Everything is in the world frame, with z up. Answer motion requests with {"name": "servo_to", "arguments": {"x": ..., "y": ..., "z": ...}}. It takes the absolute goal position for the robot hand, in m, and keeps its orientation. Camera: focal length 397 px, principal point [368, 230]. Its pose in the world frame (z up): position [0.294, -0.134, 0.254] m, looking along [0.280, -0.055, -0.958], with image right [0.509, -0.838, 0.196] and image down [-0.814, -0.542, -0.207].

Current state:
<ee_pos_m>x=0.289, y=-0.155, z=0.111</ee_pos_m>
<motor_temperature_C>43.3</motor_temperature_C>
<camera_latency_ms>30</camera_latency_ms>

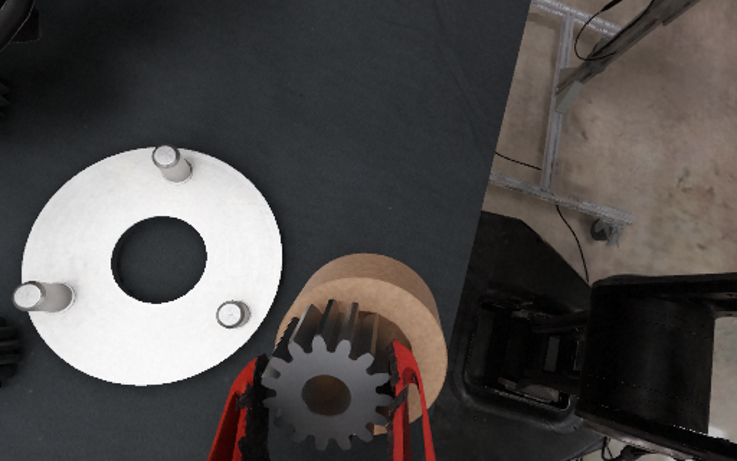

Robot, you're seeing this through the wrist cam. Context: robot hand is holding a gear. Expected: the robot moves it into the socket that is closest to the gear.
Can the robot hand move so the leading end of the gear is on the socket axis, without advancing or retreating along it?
{"name": "servo_to", "arguments": {"x": 0.284, "y": -0.166, "z": 0.108}}
